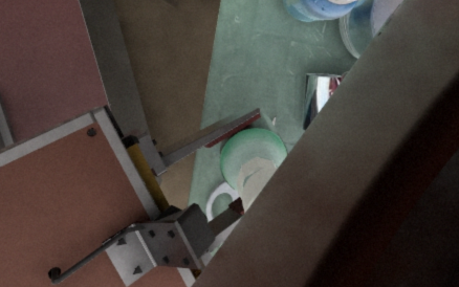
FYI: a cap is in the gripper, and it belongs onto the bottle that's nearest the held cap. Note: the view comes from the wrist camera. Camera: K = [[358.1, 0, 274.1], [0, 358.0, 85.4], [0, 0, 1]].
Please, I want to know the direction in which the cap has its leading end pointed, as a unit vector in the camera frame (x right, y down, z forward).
[-0.12, -0.06, 0.99]
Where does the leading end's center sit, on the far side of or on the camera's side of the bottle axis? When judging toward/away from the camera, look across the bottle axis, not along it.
far side
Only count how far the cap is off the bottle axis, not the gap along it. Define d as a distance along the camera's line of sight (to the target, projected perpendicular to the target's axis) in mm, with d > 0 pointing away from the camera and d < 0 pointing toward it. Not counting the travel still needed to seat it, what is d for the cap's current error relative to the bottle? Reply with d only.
3.0
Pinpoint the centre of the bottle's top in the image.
(261, 189)
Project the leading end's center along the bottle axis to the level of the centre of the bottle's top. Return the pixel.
(270, 192)
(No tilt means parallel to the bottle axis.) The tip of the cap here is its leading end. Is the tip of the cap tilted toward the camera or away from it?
away
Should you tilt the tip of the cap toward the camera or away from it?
toward
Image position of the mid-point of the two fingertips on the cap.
(287, 215)
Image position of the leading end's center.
(270, 195)
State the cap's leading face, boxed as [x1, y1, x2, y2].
[242, 166, 299, 223]
